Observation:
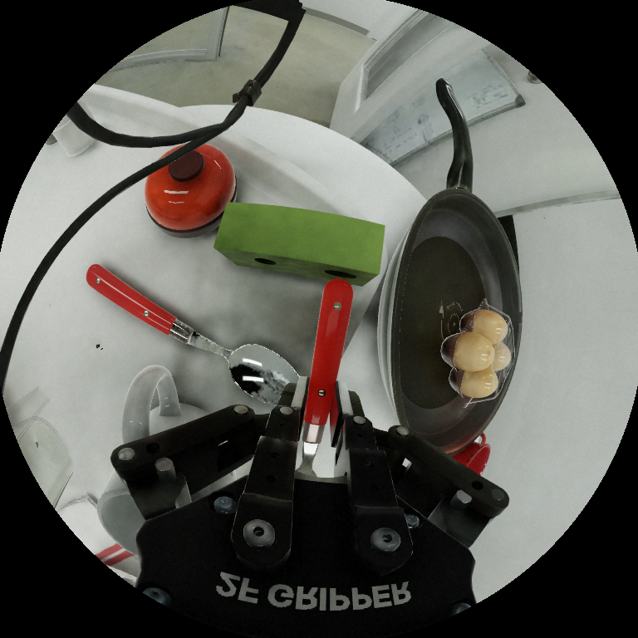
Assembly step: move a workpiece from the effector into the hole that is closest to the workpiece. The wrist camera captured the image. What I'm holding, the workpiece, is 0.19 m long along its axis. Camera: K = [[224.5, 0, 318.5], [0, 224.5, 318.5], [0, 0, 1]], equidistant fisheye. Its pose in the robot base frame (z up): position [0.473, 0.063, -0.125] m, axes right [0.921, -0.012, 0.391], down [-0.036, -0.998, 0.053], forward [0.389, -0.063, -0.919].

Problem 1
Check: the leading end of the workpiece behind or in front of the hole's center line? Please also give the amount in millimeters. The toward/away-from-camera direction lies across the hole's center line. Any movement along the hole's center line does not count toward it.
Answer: Hard to tell from this view: somewhere between 8 mm in front and 3 mm behind. I'd look again from closer, or from another side.
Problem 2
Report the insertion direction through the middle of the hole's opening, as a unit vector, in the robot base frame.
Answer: [0.21, 0.98, 0.00]
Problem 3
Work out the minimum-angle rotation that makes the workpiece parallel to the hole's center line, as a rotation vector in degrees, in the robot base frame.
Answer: [0, 0, 0]
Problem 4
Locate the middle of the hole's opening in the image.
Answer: x=340, y=274
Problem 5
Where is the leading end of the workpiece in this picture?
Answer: x=340, y=279
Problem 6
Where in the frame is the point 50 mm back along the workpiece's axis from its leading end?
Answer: x=325, y=364
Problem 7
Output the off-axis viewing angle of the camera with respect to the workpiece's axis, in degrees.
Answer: 78°
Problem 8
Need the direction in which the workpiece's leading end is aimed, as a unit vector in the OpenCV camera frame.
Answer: [0.17, -0.98, 0.02]
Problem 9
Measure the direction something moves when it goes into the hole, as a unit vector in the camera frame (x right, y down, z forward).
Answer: [0.18, -0.98, 0.02]
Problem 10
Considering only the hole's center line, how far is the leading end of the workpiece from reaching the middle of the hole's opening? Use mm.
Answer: 3 mm
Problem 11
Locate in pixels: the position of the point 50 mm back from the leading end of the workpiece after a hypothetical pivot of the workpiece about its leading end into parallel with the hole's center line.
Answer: x=325, y=364
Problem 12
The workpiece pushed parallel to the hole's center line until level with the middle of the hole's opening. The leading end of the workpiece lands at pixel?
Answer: x=341, y=273
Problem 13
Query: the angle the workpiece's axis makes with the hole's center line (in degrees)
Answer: 0°
